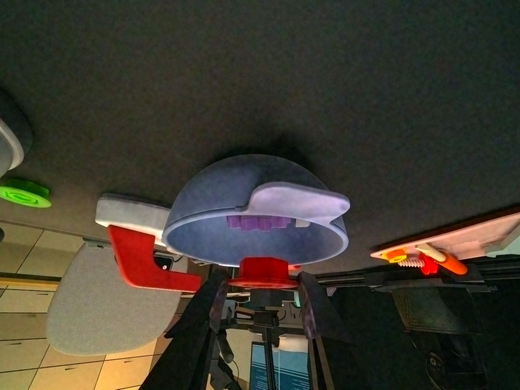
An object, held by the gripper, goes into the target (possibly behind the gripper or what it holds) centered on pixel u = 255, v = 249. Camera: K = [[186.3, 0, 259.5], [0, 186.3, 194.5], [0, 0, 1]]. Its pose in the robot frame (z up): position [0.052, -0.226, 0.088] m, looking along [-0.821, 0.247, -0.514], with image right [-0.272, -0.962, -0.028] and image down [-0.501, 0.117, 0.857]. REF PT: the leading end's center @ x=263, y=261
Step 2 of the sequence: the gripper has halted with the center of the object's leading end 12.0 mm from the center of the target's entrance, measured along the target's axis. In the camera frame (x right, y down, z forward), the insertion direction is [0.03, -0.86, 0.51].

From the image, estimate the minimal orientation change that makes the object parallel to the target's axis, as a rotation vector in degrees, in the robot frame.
[1, 1, 0]

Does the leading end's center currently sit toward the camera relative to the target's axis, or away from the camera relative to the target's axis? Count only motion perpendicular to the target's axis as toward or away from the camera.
toward

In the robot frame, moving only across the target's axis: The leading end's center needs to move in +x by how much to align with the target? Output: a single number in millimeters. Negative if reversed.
-20.0

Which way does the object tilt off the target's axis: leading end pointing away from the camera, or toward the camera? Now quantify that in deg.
toward, 1°

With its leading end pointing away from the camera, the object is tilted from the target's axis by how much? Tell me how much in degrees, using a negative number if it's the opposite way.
-1

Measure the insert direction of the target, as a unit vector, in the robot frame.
[0.00, 0.00, -1.00]

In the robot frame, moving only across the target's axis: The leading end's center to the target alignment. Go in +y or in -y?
+y
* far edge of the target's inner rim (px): x=255, y=265
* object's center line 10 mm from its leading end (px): x=262, y=281
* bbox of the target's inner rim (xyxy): [168, 215, 342, 265]
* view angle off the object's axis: 80°
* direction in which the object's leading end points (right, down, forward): [0.03, -0.87, 0.49]
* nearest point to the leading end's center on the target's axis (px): x=254, y=268
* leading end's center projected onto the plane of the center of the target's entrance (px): x=263, y=240
